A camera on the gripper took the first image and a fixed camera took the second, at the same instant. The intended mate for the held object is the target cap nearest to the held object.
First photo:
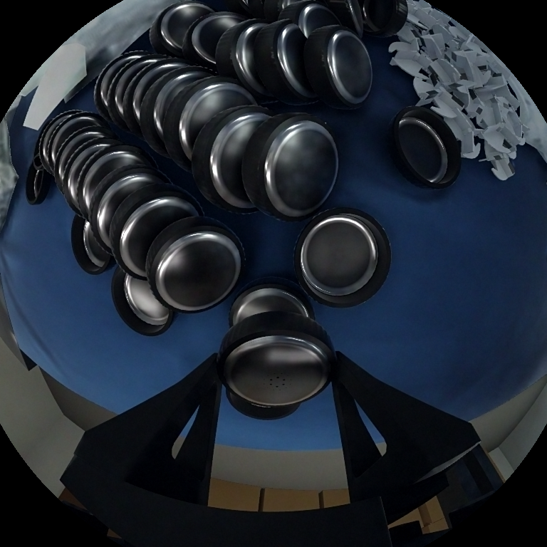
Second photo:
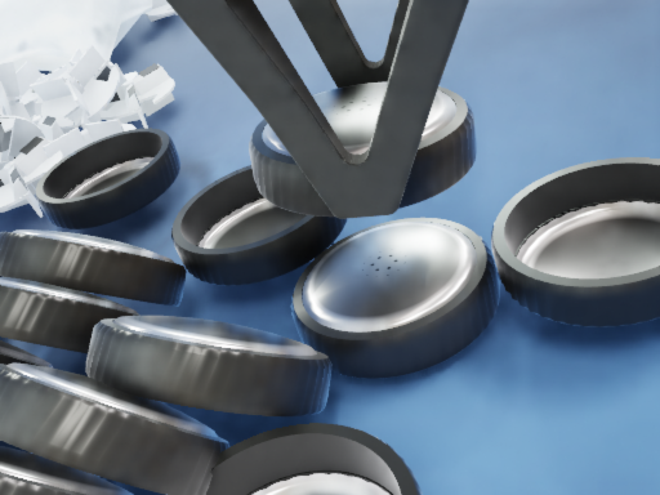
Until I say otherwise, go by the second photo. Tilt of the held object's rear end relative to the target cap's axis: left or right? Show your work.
Leading end at (365, 165)
10 mm back along its center line: (359, 129)
If it were straight, that would be at (354, 131)
The difference has a component of 5.8 px right
At about 3.96 px/mm, that's 5.8 / 3.96 = 1.5 mm
Its rear end leans asin(1.5 / 10) = 9° that way, so its leading end points left
Answer: Right

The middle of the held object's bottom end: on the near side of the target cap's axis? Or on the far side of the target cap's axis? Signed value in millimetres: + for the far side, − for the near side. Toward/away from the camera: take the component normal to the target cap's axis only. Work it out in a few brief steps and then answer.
The second photo: leading end at (365, 165), target cap at (383, 262)
The first photo: leading end at (276, 357), target cap at (270, 327)
Let g be the gap along the axis, d the offset away from the second photo's camera, and s the offset to the right in the second photo
s ≈ 3.2 mm
In the second photo it looks 25.4 mm out along the axis: 0.84 g + 0.54 d = 25.4
In the first photo it looks 4.8 mm across the axis (right is positive): 0.94 d + 0.34 s = 4.8
Solving: g = 27.7 mm, d = 3.9 mm
Answer: +3.9

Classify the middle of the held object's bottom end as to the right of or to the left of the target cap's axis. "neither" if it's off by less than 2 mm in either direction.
Right

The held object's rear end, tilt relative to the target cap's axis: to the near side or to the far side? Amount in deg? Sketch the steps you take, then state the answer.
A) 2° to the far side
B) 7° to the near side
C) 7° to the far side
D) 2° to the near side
Leading end at (365, 165)
10 mm back along its center line: (359, 129)
If it were straight, that would be at (354, 131)
The difference has a component of 0.6 px to the far side
At about 1.63 px/mm, that's 0.6 / 1.63 = 0.4 mm
Its rear end leans asin(0.4 / 10) = 2° that way, so its leading end points to the near side
Answer: A
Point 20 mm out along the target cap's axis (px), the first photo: (268, 345)
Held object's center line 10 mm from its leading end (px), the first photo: (277, 371)
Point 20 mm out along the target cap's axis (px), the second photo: (363, 201)
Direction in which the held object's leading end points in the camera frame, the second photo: [0.15, 0.86, 0.48]
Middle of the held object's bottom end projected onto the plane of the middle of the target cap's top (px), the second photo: (392, 251)
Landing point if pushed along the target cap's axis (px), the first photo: (278, 331)
